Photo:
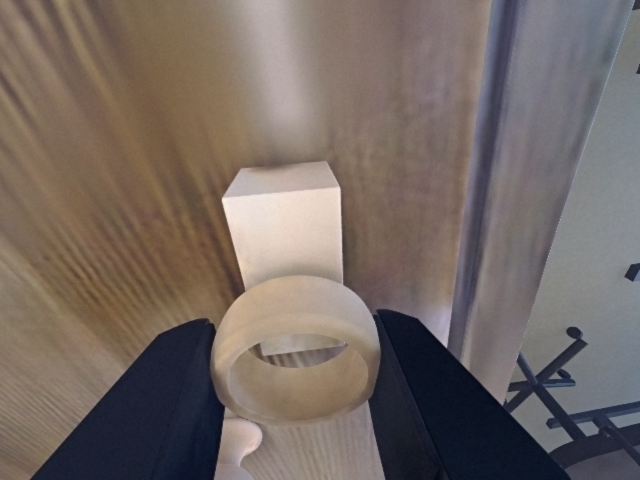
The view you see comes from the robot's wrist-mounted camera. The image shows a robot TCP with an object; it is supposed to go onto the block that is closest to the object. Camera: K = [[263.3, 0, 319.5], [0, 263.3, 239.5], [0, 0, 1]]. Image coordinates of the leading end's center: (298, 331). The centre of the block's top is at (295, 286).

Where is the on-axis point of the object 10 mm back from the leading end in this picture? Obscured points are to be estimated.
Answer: (299, 362)

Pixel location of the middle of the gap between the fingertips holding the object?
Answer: (298, 344)

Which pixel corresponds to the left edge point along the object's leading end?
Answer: (224, 334)

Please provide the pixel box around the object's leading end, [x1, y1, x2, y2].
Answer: [223, 272, 370, 376]

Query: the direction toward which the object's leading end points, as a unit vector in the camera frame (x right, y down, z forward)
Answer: [-0.08, -0.49, 0.87]

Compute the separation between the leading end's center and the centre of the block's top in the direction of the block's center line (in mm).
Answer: 9.8

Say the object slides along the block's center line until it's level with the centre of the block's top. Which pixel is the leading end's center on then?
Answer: (297, 306)

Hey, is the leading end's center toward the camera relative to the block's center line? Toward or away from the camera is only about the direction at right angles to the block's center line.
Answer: no

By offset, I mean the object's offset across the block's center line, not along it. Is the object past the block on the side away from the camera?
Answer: Yes

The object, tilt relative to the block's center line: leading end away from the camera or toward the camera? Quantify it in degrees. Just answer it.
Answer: 0°

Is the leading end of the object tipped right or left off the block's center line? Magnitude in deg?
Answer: 1° right
